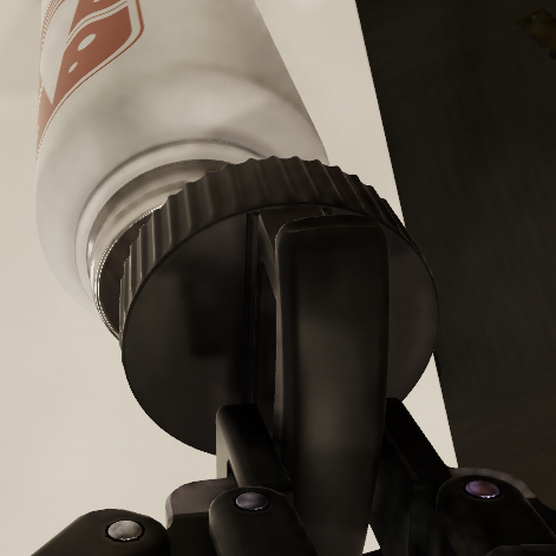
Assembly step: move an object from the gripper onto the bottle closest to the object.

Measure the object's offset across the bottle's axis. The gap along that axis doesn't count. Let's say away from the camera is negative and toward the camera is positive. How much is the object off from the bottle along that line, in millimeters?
+15.9 mm
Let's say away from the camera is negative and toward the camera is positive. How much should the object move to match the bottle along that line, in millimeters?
-15.9 mm
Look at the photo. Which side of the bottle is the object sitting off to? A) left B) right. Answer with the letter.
B
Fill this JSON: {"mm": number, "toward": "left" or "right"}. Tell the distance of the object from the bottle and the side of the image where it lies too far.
{"mm": 15.6, "toward": "right"}
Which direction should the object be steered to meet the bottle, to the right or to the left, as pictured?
It should be steered to the left.
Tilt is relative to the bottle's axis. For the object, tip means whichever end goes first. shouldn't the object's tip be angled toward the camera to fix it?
yes
